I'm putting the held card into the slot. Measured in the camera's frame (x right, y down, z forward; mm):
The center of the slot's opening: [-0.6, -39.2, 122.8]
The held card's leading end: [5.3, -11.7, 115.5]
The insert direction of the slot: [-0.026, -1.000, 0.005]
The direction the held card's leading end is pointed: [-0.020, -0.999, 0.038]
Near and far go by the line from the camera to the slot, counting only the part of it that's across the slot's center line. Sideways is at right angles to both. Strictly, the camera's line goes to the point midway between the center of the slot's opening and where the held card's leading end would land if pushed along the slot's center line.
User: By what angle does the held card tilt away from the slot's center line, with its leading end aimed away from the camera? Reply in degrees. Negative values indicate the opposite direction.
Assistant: 2
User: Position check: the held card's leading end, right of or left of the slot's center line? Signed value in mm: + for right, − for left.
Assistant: 5.3
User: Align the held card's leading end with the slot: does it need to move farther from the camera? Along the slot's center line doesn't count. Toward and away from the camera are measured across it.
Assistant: Yes
